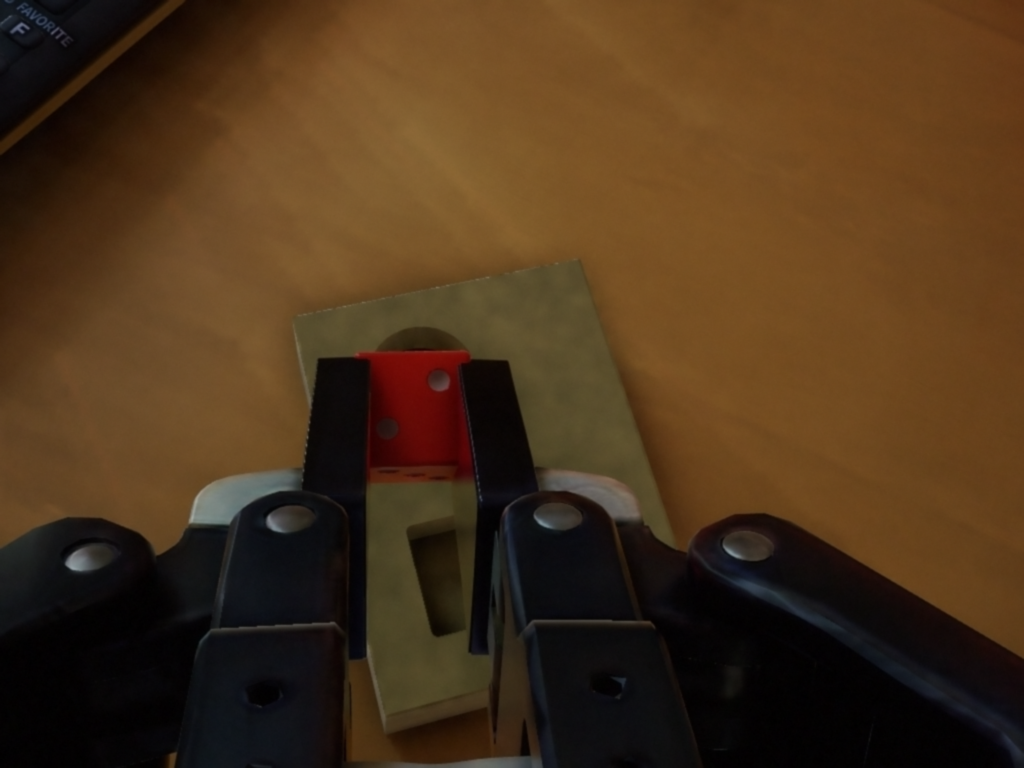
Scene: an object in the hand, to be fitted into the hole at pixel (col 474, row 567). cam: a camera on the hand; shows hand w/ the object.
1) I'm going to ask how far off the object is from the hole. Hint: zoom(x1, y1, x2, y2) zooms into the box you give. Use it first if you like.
zoom(200, 270, 620, 690)
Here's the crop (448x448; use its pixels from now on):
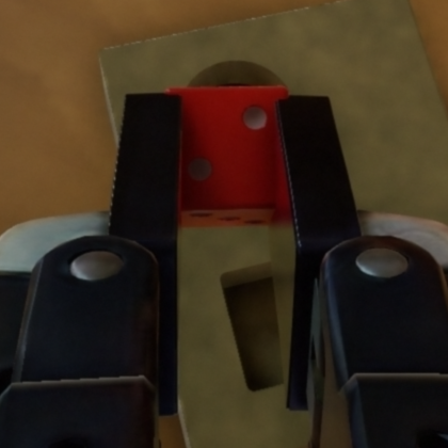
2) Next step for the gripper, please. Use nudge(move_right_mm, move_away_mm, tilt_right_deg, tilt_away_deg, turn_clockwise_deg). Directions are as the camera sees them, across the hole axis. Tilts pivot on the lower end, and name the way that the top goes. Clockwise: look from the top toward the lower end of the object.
nudge(12.9, -10.3, -1, 10, -13)
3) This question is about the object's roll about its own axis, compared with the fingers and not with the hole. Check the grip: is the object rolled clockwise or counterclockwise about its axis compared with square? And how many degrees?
1° counterclockwise
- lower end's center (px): (226, 170)
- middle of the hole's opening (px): (293, 317)
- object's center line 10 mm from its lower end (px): (227, 155)
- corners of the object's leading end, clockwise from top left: (167, 115), (282, 113), (285, 226), (169, 229)
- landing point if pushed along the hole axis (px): (221, 241)
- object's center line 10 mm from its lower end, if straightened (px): (228, 142)
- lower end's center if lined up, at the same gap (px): (310, 258)
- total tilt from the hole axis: 10°
